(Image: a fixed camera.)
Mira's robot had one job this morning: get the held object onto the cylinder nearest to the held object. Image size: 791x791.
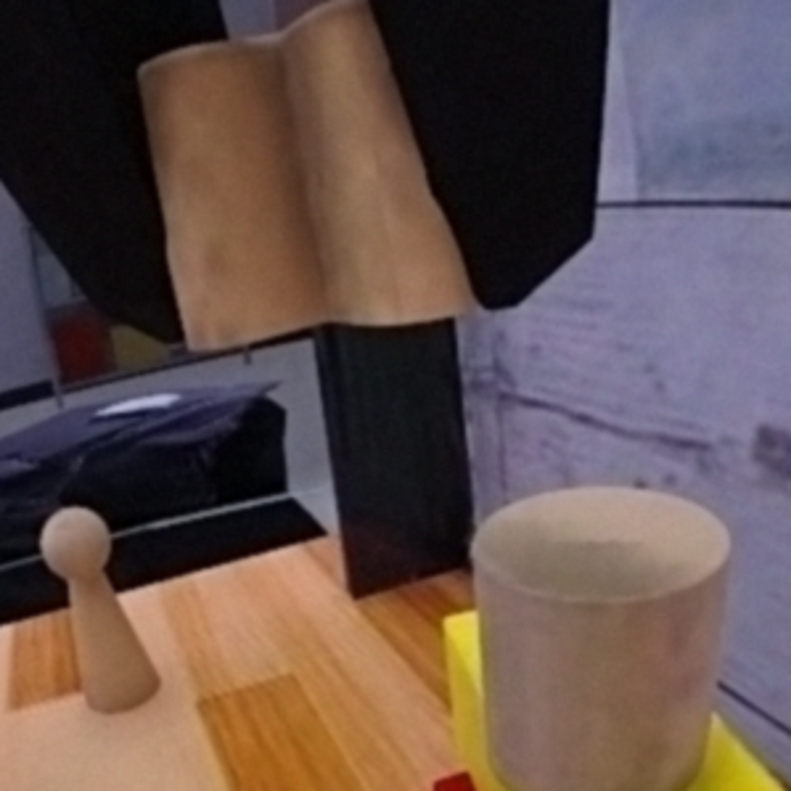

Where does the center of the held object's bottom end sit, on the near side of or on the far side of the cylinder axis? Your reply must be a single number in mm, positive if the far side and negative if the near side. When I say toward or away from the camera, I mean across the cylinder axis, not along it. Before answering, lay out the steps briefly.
Leading end at [361, 305], cylinder at [601, 533]
Gap along the axis ≈ 26.8 mm
Pushed straight on, it lands at [395, 564]
Its miss has a component of 17.7 px to the near side
Scale that way ≈ 4.17 px/mm
Offset = 17.7 / 4.17 = 4.2 mm
Answer: -4.2

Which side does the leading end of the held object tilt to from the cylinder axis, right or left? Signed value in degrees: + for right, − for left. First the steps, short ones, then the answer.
Leading end at [361, 305]
20 mm back along its center line: [321, 95]
If it were straight, that would be at [333, 94]
The difference has a component of 11.4 px left
At about 11.04 px/mm, that's 11.4 / 11.04 = 1.0 mm
Its rear end leans asin(1.0 / 20) = 3° that way, so its leading end points right
Answer: 3

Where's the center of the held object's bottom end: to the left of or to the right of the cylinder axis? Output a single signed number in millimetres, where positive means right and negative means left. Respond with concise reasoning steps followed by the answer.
Leading end at [361, 305], cylinder at [601, 533]
Gap along the axis ≈ 26.8 mm
Pushed straight on, it lands at [395, 564]
Its miss has a component of 209.4 px left
Scale that way ≈ 9.48 px/mm
Offset = 209.4 / 9.48 = 22.1 mm
Answer: -22.1

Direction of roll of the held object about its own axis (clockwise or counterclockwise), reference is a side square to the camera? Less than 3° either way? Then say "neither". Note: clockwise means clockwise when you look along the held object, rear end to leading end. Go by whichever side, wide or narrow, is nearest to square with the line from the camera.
Clockwise
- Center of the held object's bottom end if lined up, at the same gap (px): [592, 280]
